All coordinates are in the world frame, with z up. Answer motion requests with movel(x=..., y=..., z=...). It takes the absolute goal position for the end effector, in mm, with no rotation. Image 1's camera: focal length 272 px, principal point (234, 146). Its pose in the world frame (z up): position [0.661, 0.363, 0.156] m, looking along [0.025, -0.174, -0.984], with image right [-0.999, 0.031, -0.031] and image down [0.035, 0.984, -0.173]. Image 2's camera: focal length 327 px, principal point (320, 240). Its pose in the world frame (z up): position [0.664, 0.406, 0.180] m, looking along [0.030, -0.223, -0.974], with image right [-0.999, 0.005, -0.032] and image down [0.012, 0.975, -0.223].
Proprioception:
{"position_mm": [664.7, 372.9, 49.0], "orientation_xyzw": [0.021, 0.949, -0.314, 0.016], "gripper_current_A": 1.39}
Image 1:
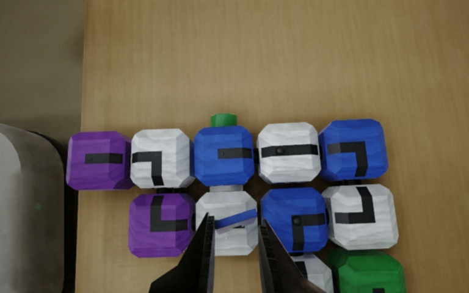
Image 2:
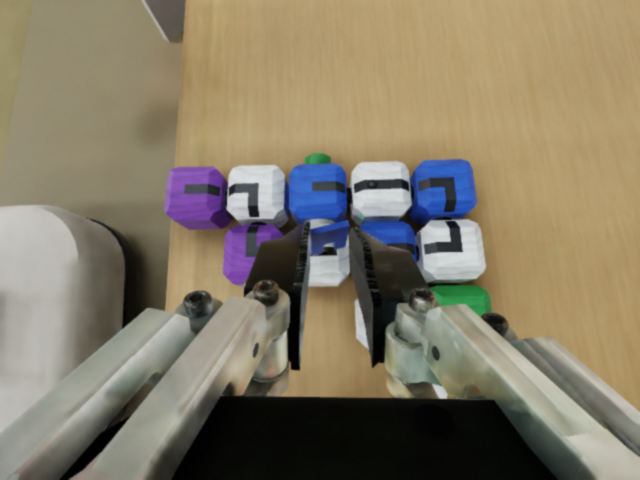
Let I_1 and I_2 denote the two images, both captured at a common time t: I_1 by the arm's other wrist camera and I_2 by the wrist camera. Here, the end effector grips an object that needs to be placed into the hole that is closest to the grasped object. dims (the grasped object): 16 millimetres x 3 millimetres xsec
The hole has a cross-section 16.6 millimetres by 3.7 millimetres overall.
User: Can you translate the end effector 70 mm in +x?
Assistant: movel(x=734.7, y=372.9, z=49.0)
